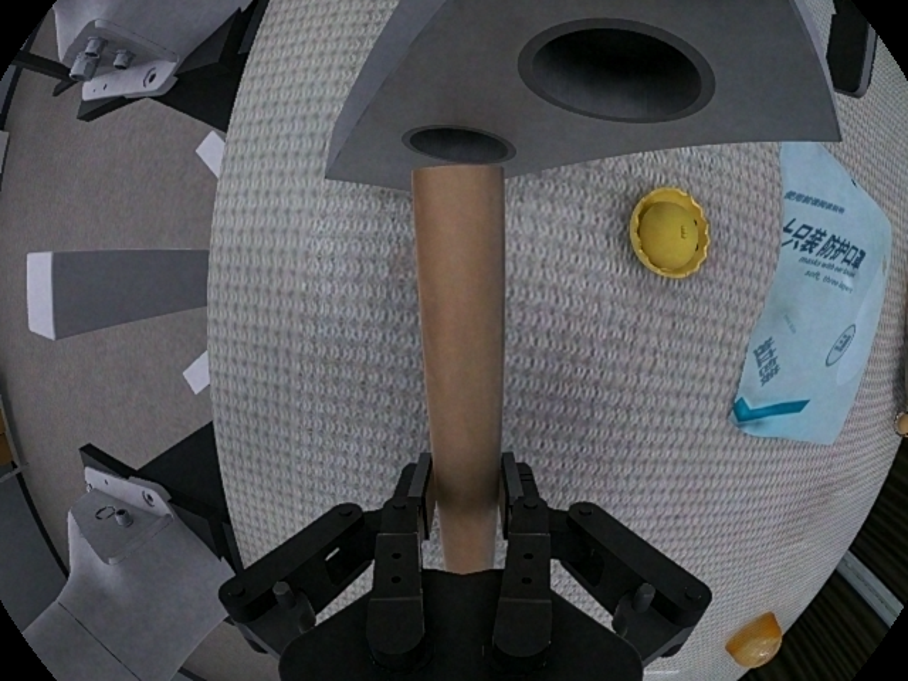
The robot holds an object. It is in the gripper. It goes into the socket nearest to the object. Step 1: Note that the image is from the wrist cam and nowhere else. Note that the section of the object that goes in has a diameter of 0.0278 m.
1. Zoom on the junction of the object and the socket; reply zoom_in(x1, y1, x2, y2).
zoom_in(120, 50, 630, 560)
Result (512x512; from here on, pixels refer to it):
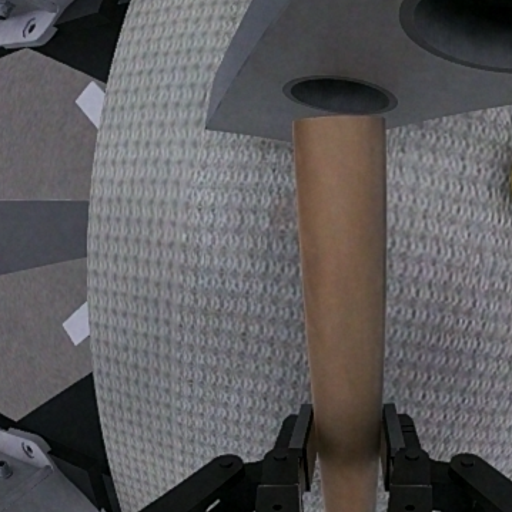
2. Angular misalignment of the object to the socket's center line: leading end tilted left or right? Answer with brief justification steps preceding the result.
Leading end at [339, 119]
50 mm back along its center line: [344, 274]
If it were straight, that would be at [318, 282]
The difference has a component of 26.0 px right
At about 3.17 px/mm, that's 26.0 / 3.17 = 8.2 mm
Its back end leans asin(8.2 / 50) = 9° that way, so its leading end points left
So: Left
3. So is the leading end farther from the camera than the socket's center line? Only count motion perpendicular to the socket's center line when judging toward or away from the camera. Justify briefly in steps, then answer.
Leading end at [339, 119], socket at [340, 97]
Gap along the axis ≈ 5.4 mm
Pushed straight in, it lands at [341, 102]
Its miss has a component of 4.9 px farther from the camera
Scale that way ≈ 1.05 px/mm
Offset = 4.9 / 1.05 = 4.7 mm
So: Yes
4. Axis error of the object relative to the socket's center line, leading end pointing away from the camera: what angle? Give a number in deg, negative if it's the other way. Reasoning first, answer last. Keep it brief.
If it were straight, the object would be seen about 74° from end-on
It's seen about 86° from end-on
Its back end leans 86 - 74 = 12° farther from the camera, so its leading end points closer to the camera
So: -12
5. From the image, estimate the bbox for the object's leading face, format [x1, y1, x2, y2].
[292, 115, 385, 122]
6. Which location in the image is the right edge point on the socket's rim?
[389, 104]
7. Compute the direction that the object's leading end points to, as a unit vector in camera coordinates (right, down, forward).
[-0.04, -0.92, -0.40]
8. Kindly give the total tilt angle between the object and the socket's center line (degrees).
15°
